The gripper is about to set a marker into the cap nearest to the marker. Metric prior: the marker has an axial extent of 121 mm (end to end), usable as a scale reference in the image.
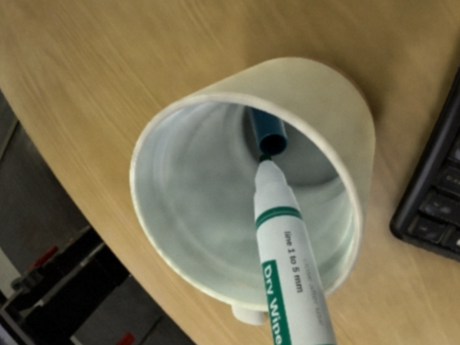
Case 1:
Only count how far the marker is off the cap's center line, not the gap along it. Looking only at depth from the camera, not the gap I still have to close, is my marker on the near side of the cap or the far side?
It's on the near side.

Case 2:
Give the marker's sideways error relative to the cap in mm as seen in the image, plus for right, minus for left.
-4.1 mm

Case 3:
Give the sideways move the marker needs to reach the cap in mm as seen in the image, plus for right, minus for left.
+4.1 mm

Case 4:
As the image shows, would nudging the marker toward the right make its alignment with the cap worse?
No
